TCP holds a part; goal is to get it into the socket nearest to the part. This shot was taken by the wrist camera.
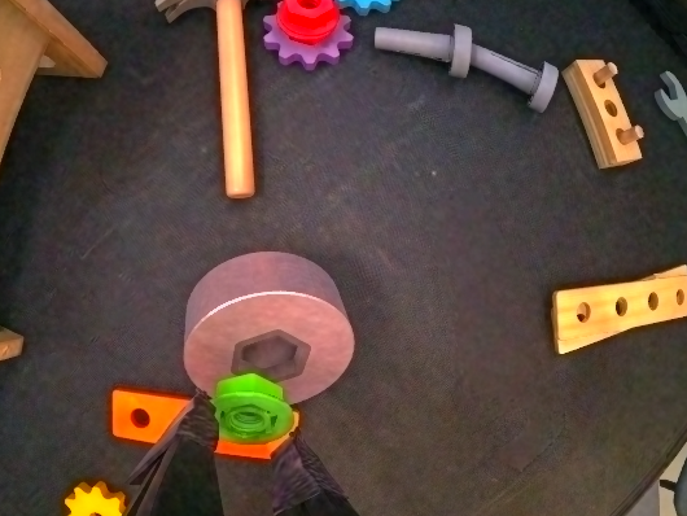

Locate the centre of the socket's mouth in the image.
(270, 360)
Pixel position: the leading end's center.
(248, 395)
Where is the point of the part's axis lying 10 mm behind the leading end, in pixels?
(247, 416)
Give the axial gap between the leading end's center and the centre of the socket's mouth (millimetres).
16.8 mm
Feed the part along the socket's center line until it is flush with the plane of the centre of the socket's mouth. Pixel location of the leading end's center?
(245, 362)
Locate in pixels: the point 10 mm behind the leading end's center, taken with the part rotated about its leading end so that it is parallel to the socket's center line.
(250, 416)
